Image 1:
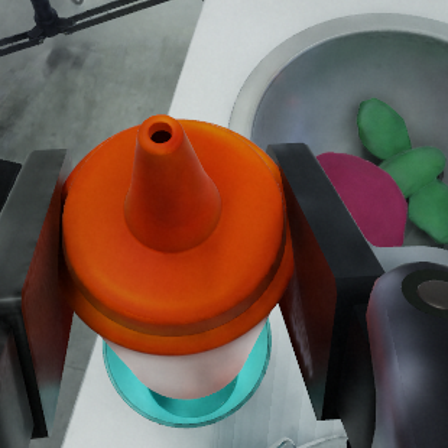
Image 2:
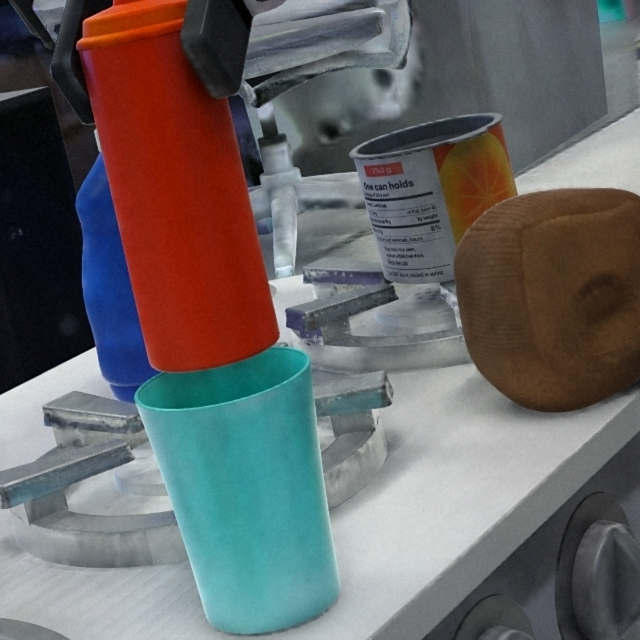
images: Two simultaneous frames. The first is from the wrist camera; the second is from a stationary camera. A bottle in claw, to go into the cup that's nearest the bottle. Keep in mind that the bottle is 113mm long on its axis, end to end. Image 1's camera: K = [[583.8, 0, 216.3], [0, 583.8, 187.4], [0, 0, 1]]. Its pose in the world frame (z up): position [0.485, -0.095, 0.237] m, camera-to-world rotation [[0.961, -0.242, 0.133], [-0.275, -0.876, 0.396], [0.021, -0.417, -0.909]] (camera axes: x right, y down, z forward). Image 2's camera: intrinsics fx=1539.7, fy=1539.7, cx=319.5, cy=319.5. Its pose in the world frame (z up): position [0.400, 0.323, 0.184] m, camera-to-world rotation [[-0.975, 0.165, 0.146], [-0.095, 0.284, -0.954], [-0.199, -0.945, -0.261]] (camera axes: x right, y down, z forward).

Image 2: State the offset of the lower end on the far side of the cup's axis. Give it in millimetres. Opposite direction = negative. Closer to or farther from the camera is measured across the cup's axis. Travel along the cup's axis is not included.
-0.1

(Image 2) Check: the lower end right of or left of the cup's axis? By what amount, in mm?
left, 0.2 mm

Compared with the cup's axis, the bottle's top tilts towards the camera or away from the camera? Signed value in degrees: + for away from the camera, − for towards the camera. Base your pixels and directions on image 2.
1

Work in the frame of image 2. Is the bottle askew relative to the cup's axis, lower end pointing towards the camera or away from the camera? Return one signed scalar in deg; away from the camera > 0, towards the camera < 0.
-1
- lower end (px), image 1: (187, 331)
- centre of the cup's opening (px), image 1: (187, 336)
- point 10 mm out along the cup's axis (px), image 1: (186, 330)
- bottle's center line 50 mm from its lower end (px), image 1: (182, 287)
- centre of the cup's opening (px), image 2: (222, 376)
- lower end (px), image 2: (215, 351)
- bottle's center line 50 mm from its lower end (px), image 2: (174, 169)
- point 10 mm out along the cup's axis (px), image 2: (214, 341)
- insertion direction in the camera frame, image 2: [0.20, 0.94, 0.26]
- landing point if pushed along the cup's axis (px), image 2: (221, 376)
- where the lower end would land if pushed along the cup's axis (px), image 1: (187, 336)

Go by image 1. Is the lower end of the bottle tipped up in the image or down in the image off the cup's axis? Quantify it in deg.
up, 1 degree
